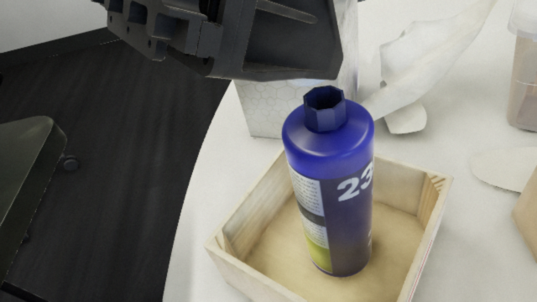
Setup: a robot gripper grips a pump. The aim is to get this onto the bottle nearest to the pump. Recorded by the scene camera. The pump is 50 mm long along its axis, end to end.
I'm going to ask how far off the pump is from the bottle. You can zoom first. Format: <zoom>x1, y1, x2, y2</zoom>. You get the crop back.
<zoom>280, 30, 390, 140</zoom>
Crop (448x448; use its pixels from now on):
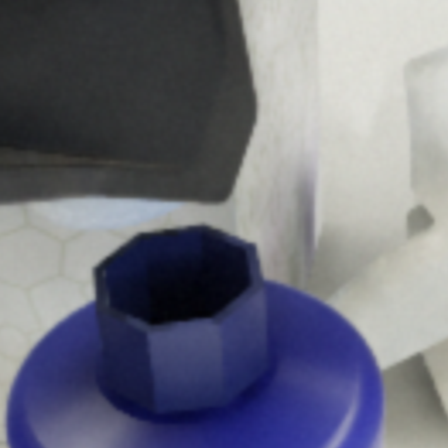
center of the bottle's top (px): (176, 276)
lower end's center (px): (128, 157)
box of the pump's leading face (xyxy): [24, 88, 237, 230]
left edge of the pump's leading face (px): (24, 185)
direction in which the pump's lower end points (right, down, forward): [0.34, 0.62, 0.70]
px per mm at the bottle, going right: 8.1
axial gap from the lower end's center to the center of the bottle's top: 9.3 mm
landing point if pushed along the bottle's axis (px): (135, 218)

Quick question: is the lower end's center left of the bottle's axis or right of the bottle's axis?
left

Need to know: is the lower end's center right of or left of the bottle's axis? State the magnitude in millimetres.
4.3 mm left

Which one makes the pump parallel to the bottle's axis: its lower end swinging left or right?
left

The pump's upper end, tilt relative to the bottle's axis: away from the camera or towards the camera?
towards

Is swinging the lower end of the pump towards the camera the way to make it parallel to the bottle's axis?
yes

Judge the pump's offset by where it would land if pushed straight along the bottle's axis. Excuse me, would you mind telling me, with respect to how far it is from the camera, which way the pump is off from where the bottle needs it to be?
Too far from the camera
